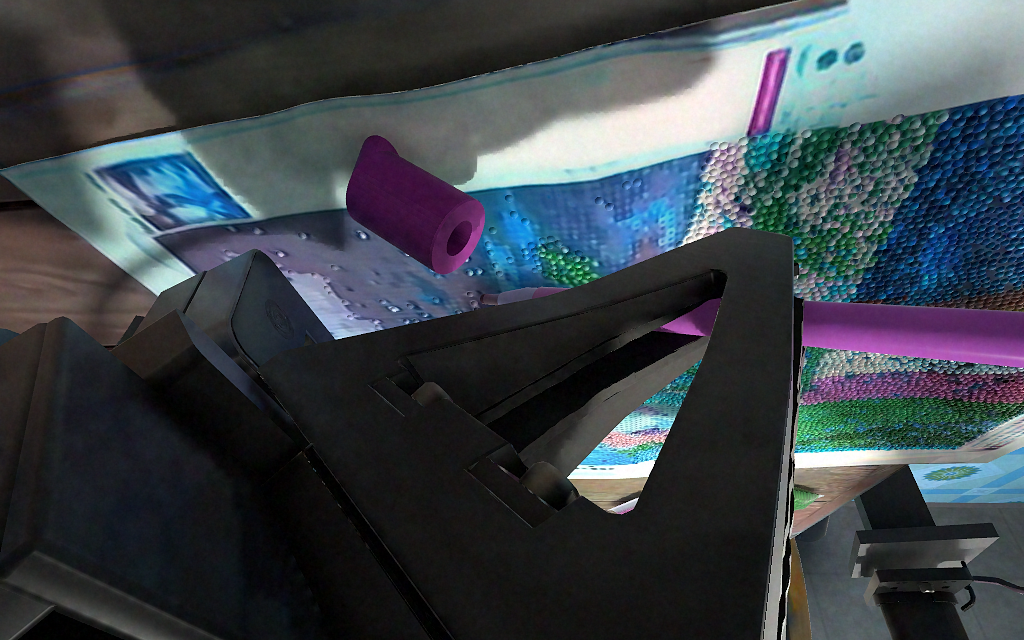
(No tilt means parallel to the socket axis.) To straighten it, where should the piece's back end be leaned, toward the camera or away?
It should be leaned away from the camera.
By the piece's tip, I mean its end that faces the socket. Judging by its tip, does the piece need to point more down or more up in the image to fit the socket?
up
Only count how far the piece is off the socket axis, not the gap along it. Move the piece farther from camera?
No
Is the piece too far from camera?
Yes
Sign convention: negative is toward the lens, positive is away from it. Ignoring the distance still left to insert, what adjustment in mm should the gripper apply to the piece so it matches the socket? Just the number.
-2
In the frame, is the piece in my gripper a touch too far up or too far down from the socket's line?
down
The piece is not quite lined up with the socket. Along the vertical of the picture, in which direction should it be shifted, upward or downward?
Upward
